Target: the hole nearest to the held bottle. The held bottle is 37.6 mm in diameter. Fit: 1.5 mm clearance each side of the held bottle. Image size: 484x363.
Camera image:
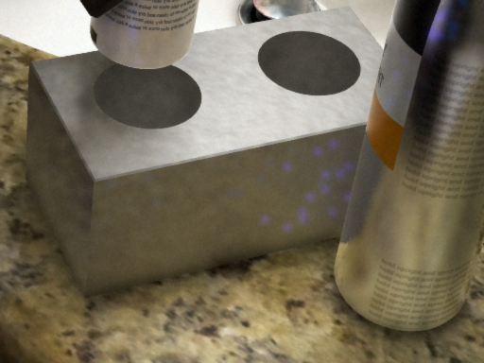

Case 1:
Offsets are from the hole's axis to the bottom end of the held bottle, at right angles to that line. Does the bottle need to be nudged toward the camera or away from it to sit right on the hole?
Toward it
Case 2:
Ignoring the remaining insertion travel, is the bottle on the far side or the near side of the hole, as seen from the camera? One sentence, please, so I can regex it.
It is on the far side.
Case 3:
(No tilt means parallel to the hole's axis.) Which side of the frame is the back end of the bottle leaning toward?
Right
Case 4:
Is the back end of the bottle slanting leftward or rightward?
It slants rightward.
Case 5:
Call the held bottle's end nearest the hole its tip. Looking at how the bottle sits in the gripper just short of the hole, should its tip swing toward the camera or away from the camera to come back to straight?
Its tip should swing 2° away from the camera.
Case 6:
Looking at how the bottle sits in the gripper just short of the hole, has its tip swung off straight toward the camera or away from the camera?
Its tip has swung 2° toward the camera.
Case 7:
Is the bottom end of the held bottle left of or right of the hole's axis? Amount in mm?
Left, 4.7 mm
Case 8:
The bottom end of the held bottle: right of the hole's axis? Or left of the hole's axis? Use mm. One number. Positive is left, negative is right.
4.7
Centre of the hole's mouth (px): (147, 93)
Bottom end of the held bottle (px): (139, 42)
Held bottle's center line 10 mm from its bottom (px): (143, 20)
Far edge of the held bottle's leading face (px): (142, 15)
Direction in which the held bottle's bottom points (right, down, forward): [-0.16, 0.75, 0.64]
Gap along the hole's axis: 20.0 mm
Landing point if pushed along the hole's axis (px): (135, 85)
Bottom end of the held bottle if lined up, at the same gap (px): (152, 50)
